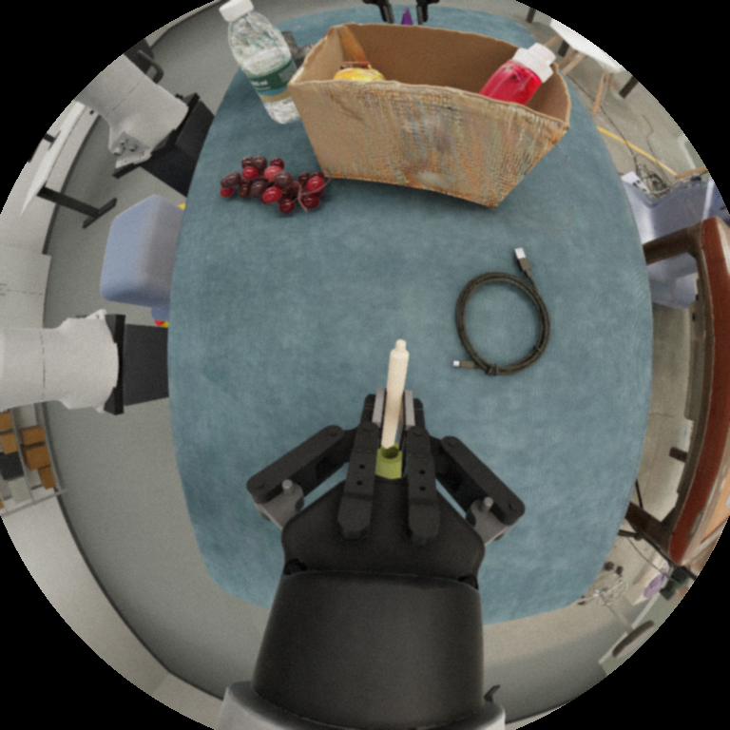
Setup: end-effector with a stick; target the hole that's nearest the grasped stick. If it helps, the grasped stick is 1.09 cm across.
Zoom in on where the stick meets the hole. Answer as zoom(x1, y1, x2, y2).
zoom(330, 390, 430, 490)
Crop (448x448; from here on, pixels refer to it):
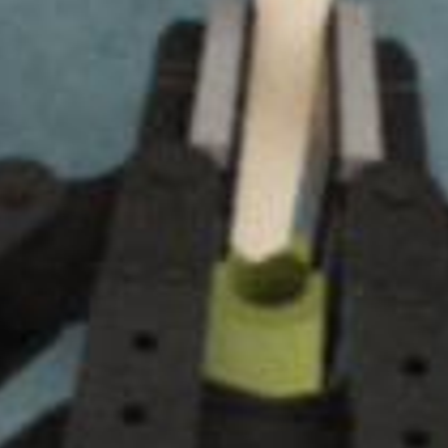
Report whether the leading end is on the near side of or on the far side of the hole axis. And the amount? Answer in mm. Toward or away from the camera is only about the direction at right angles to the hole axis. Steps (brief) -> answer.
Leading end at (254, 254), hole at (269, 277)
Gap along the axis ≈ 9.8 mm
Pushed straight in, it lands at (253, 289)
Its miss has a component of 12.8 px to the near side
Scale that way ≈ 3.89 px/mm
Offset = 12.8 / 3.89 = 3.3 mm
Answer: Near side, 3.3 mm
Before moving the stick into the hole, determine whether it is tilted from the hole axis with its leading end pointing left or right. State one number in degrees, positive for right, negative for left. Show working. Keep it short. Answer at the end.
Leading end at (254, 254)
50 mm back along its center line: (283, 61)
If it were straight, that would be at (259, 35)
The difference has a component of 24.6 px right
At about 6.52 px/mm, that's 24.6 / 6.52 = 3.8 mm
Its back end leans asin(3.8 / 50) = 4° that way, so its leading end points left
Answer: -4
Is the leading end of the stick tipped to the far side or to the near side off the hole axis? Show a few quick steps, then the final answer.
Leading end at (254, 254)
50 mm back along its center line: (283, 61)
If it were straight, that would be at (259, 35)
The difference has a component of 23.0 px to the near side
At about 3.88 px/mm, that's 23.0 / 3.88 = 5.9 mm
Its back end leans asin(5.9 / 50) = 7° that way, so its leading end points to the far side
Answer: Far side
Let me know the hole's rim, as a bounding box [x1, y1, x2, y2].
[228, 248, 310, 308]
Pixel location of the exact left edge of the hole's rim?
(228, 276)
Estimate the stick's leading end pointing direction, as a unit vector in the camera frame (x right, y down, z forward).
[-0.03, 0.80, 0.60]
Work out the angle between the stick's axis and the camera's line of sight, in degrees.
37°
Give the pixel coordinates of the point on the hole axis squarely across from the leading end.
(270, 242)
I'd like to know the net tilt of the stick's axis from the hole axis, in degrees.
8°
